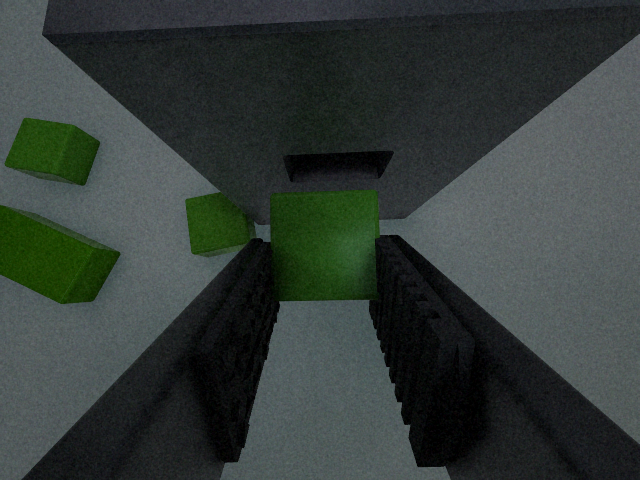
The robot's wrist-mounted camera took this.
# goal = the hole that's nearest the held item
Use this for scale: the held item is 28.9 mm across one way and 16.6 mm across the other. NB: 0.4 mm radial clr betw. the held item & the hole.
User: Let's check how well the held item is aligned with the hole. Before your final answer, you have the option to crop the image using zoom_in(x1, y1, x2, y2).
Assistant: zoom_in(210, 100, 450, 340)
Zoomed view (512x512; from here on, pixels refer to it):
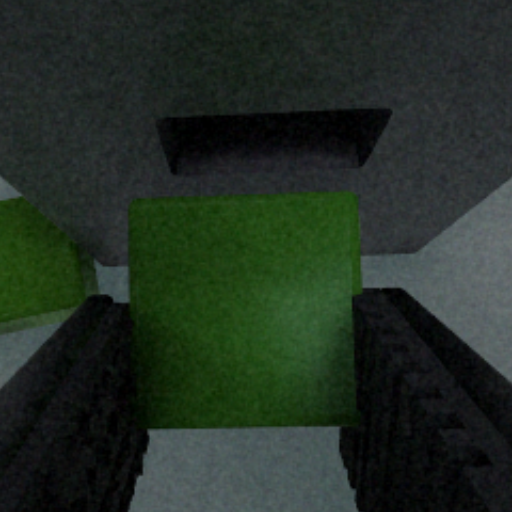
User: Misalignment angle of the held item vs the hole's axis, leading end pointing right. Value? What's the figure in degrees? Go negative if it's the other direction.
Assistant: 1
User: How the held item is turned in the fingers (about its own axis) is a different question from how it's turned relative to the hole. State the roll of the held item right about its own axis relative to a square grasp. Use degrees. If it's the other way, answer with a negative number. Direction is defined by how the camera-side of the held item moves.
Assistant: -2
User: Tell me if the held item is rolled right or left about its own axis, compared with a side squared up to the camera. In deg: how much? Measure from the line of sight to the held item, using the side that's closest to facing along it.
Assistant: left, 1 degree
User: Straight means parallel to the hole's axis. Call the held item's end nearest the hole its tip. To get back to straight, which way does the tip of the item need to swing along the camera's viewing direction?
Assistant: Away from the camera
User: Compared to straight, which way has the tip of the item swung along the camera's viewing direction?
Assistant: Toward the camera
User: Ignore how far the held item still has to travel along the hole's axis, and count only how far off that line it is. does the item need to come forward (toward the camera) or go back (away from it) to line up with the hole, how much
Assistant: forward, 1.5 mm
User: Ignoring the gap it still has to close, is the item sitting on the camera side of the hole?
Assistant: No
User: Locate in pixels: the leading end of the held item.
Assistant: (243, 207)
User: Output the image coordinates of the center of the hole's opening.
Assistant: (270, 146)
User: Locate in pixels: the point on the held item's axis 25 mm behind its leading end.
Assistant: (248, 389)
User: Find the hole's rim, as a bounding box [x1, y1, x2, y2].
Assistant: [152, 107, 396, 176]
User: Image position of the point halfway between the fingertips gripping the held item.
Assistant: (246, 375)
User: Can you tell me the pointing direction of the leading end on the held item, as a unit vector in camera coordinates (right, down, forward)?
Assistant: [-0.02, -1.00, 0.07]
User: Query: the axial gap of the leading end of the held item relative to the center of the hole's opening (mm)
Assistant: 8.1 mm
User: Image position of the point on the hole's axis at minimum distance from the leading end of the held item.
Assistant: (273, 202)
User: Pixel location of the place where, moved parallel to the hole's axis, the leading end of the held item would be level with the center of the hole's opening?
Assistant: (241, 152)
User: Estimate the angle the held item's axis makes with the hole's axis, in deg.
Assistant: 6 degrees
